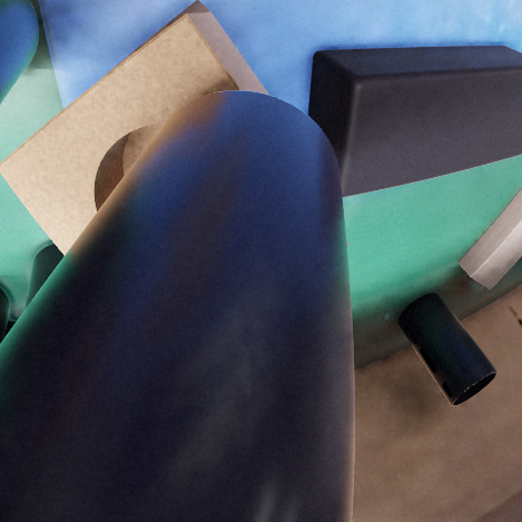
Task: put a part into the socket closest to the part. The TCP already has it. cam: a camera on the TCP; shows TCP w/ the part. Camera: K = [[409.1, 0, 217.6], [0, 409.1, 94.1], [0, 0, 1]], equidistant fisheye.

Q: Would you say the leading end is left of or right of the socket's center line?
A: right

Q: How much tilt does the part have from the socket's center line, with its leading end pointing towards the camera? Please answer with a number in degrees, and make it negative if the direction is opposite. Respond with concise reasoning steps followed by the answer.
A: Leading end at (242, 179)
50 mm back along its center line: (199, 327)
If it were straight, that would be at (222, 299)
The difference has a component of 36.1 px away from the camera
At about 4.23 px/mm, that's 36.1 / 4.23 = 8.5 mm
Its rear end leans asin(8.5 / 50) = 10° that way, so its leading end points towards the camera
Final answer: 10

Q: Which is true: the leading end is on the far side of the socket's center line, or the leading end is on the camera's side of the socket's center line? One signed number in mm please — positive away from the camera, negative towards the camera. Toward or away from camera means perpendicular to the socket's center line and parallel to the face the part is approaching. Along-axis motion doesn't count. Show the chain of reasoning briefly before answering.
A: Leading end at (242, 179), socket at (175, 207)
Gap along the axis ≈ 5.7 mm
Pushed straight in, it lands at (243, 171)
Its miss has a component of 55.2 px towards the camera
Scale that way ≈ 3.05 px/mm
Offset = 55.2 / 3.05 = 18.1 mm
Final answer: -18.1

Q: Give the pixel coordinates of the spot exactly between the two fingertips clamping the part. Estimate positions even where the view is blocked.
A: (131, 433)

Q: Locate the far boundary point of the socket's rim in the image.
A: (155, 271)

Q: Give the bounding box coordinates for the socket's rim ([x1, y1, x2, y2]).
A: [94, 123, 263, 276]
